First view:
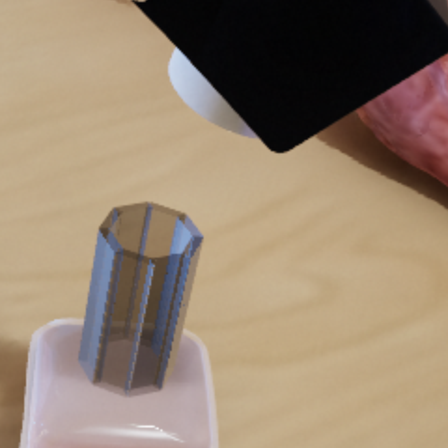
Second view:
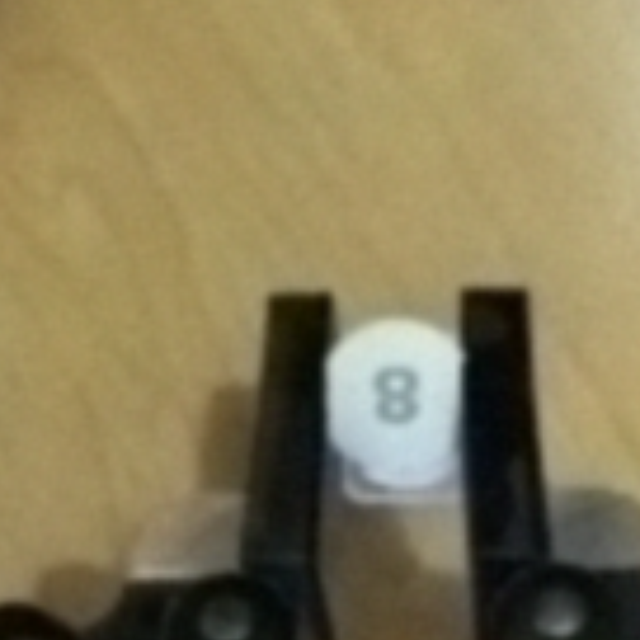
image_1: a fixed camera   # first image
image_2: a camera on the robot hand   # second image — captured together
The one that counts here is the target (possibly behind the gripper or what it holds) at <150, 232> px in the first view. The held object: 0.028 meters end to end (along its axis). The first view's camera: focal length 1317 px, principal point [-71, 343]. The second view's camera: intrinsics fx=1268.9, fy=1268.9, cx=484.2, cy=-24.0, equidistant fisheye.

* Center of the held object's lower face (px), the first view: [240, 90]
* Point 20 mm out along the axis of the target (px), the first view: [174, 100]
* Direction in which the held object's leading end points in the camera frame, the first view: [-0.23, 0.66, 0.72]
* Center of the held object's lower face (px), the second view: [405, 419]
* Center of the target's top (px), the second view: [400, 446]
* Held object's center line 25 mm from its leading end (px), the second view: [397, 398]
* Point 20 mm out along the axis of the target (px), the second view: [384, 467]
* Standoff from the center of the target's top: 24 mm
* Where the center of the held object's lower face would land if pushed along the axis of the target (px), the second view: [422, 400]
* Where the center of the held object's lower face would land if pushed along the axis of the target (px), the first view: [205, 253]
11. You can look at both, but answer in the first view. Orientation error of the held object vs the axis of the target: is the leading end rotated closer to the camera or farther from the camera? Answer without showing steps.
Farther
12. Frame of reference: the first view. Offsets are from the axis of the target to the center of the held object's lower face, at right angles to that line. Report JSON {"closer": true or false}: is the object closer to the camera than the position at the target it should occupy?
{"closer": true}
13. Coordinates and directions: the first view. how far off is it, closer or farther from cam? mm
closer, 2 mm
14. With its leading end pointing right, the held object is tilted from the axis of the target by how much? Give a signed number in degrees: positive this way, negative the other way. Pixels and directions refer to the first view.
-13
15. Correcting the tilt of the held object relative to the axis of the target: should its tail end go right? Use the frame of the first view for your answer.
No
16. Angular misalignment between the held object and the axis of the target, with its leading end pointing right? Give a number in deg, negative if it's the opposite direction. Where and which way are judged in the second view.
-3
